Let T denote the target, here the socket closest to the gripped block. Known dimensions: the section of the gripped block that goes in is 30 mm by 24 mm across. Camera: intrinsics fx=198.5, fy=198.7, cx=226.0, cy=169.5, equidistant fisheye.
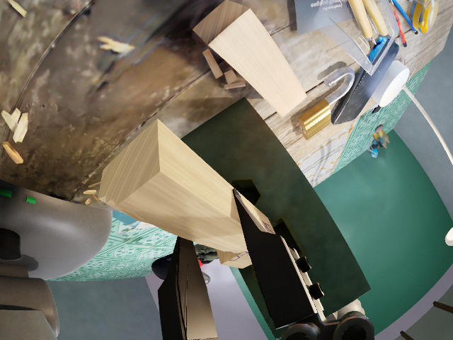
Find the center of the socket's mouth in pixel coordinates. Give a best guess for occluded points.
(269, 248)
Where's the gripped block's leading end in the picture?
(255, 243)
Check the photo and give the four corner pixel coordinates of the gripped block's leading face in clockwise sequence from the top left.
(231, 238), (267, 218), (282, 248), (242, 268)
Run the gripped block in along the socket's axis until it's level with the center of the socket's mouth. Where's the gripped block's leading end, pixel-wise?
(257, 243)
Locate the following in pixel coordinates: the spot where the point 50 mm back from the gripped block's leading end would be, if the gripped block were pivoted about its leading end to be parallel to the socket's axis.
(231, 246)
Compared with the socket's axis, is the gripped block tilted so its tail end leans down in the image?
no
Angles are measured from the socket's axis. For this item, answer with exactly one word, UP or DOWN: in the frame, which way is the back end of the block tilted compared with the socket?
UP
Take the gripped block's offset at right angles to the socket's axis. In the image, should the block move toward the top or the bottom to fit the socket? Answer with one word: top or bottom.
bottom
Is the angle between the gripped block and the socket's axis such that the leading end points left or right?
right
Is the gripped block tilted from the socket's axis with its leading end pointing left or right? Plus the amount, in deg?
right, 10.2°
